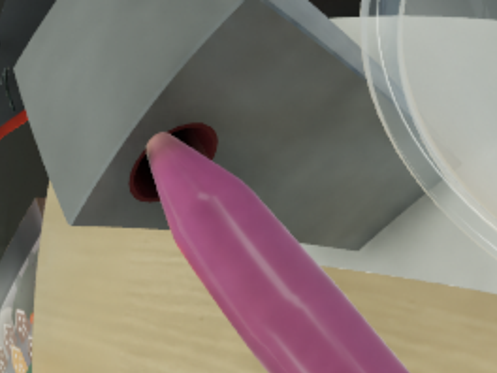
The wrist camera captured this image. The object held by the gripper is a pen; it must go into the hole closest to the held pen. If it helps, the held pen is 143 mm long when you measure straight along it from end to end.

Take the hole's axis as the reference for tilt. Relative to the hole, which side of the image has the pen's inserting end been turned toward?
Left
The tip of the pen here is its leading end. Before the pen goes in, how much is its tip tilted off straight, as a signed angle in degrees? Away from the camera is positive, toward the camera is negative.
-4°
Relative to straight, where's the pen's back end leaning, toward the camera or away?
It's leaning away from the camera.
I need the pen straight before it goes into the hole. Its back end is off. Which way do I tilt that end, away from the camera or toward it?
Toward the camera.
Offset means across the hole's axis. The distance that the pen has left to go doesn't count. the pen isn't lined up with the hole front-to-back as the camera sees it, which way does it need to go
back, away from the camera
